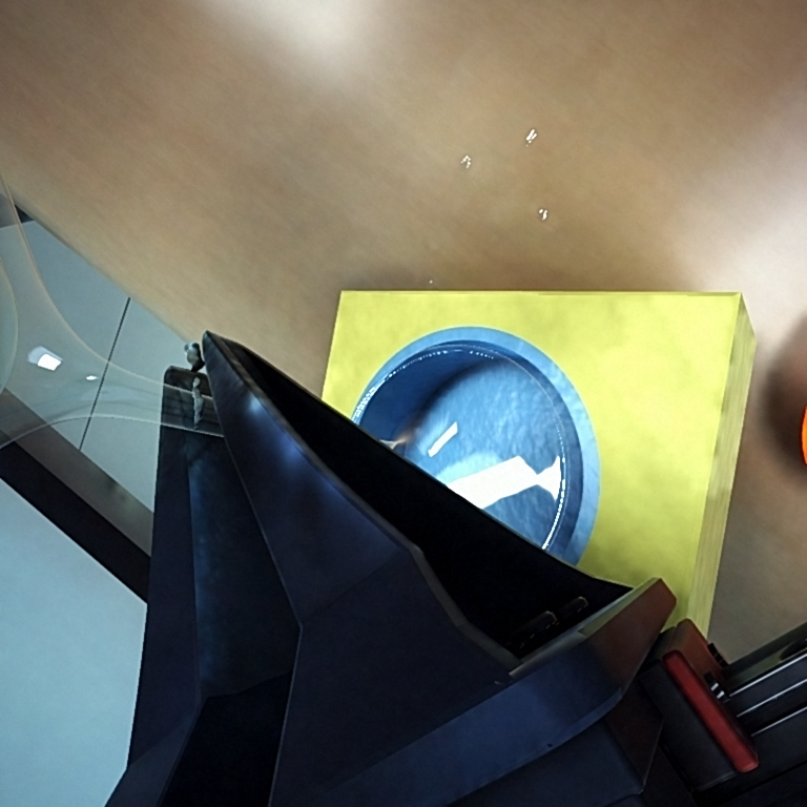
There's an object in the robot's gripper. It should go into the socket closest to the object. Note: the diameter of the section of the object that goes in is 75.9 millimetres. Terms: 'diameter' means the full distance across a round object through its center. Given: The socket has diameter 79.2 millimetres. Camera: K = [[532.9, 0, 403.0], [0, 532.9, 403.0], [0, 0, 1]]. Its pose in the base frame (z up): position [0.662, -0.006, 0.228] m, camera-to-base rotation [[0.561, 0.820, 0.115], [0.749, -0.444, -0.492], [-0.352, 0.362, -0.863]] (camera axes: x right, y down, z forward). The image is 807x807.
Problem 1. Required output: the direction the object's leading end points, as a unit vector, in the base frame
[0.57, -0.09, -0.82]

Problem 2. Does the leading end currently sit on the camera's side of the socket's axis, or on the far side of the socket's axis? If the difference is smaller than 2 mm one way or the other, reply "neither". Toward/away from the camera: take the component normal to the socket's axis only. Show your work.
Leading end at (440, 471), socket at (449, 471)
Gap along the axis ≈ 4.5 mm
Pushed straight in, it lands at (448, 471)
Its miss has a component of 1.4 px away from the camera
Scale that way ≈ 2.87 px/mm
Offset = 1.4 / 2.87 = 0.5 mm
Answer: neither

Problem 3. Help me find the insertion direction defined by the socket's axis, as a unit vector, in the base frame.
[0.53, 0.00, -0.85]

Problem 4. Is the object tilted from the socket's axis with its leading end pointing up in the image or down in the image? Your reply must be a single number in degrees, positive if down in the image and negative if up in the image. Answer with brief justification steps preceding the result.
Leading end at (440, 471)
50 mm back along its center line: (327, 445)
If it were straight, that would be at (315, 466)
The difference has a component of 20.9 px up in the image
At about 4.67 px/mm, that's 20.9 / 4.67 = 4.5 mm
Its rear end leans asin(4.5 / 50) = 5° that way, so its leading end points down in the image
Answer: 5

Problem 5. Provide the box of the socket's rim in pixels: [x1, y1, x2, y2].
[350, 339, 582, 611]

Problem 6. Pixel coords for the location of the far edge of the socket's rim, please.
(350, 467)

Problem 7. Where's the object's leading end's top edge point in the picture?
(449, 347)
